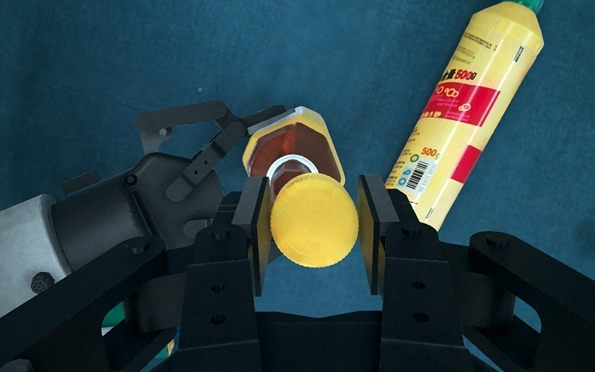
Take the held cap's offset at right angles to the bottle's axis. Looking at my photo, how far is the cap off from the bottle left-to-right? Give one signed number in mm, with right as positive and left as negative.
+9.9 mm
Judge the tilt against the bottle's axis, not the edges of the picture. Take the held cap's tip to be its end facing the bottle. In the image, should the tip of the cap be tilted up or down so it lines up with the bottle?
up
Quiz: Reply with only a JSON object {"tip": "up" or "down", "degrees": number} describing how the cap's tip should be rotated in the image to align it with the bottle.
{"tip": "up", "degrees": 7}
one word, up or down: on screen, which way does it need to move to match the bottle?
down
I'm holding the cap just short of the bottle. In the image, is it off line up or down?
up
